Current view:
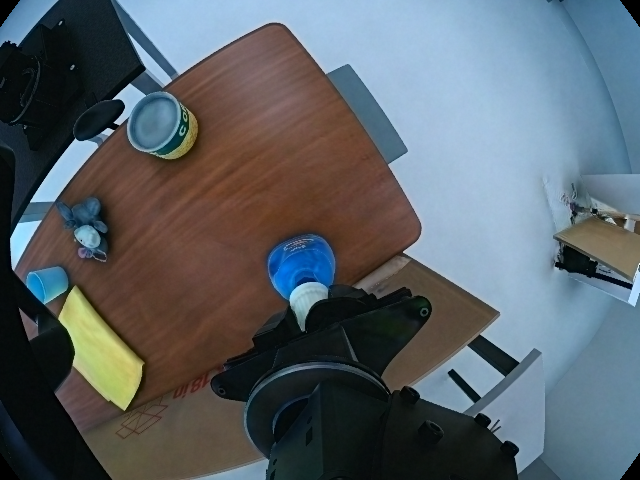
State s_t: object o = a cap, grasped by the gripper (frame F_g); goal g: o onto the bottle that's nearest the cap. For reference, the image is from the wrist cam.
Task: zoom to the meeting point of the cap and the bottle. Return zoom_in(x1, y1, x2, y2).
zoom_in(260, 240, 360, 340)
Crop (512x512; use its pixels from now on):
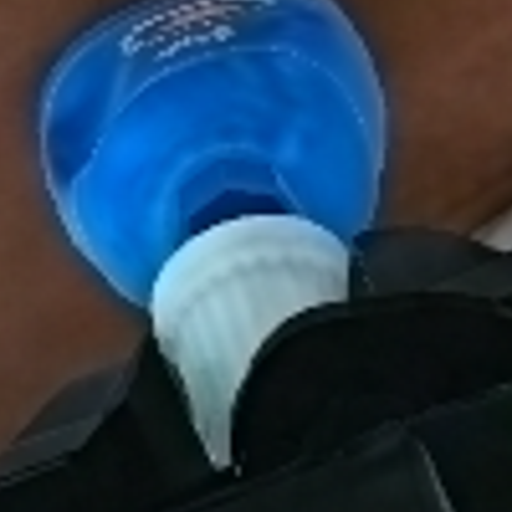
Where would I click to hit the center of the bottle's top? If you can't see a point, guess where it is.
(242, 245)
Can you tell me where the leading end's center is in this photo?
(251, 288)
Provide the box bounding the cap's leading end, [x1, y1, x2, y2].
[149, 210, 349, 359]
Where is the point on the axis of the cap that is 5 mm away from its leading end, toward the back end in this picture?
(260, 315)
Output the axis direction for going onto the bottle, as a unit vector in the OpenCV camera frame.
[-0.12, -0.14, 0.98]
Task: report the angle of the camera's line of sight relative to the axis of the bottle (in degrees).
19
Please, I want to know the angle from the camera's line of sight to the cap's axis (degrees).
45
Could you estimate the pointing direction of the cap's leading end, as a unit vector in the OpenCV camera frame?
[-0.25, -0.51, 0.82]
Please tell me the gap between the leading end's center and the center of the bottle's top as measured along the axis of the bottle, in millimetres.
26.0
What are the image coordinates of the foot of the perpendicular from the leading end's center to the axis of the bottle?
(256, 309)
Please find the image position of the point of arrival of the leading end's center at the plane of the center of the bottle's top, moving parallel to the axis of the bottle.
(237, 227)
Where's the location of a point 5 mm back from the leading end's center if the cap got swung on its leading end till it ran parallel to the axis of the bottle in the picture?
(254, 302)
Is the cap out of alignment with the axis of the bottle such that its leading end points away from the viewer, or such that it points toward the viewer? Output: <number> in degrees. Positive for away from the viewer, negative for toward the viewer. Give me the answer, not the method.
-25
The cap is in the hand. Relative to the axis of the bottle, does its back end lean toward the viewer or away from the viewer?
away
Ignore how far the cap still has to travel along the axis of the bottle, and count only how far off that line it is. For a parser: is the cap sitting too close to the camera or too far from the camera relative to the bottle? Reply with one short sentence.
It is too close to the camera.
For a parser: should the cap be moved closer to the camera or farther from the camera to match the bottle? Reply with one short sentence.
It should be moved farther from the camera.
